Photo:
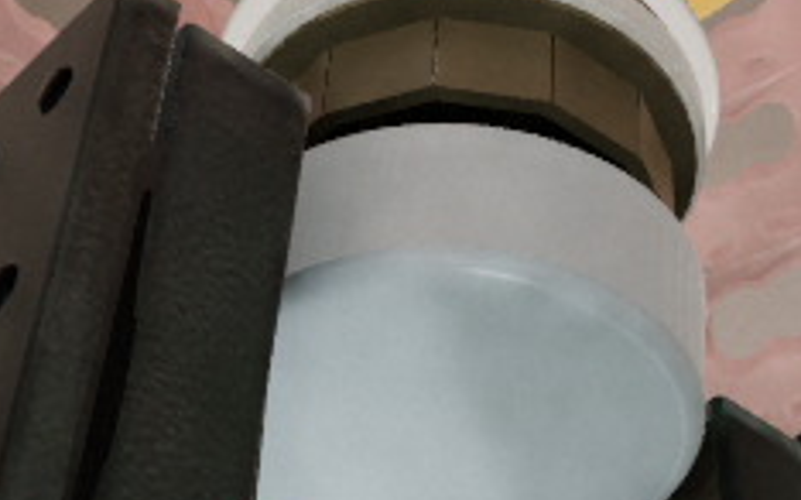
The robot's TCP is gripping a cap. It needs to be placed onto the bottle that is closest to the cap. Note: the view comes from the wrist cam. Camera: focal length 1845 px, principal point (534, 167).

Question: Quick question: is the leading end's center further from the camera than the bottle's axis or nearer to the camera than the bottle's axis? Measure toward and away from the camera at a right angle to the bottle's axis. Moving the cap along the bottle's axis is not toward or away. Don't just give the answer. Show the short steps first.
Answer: Leading end at (454, 301), bottle at (459, 244)
Gap along the axis ≈ 3.1 mm
Pushed straight on, it lands at (456, 271)
Its miss has a component of 26.7 px further from the camera
Scale that way ≈ 8.6 px/mm
Offset = 26.7 / 8.6 = 3.1 mm
=> Further
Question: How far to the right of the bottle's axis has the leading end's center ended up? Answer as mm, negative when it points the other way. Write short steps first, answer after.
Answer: Leading end at (454, 301), bottle at (459, 244)
Gap along the axis ≈ 3.1 mm
Pushed straight on, it lands at (456, 271)
Its miss has a component of 2.0 px to the left
Scale that way ≈ 12.79 px/mm
Offset = 2.0 / 12.79 = 0.2 mm
=> -0.2
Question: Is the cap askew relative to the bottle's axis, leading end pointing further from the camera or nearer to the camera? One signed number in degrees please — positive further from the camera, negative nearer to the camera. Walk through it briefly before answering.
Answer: If it were straight, the cap would be seen about 49° from end-on
It's seen about 50° from end-on
Its back end leans 50 - 49 = 1° further from the camera, so its leading end points nearer to the camera
=> -1
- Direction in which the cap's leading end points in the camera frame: [0.01, -0.71, 0.70]
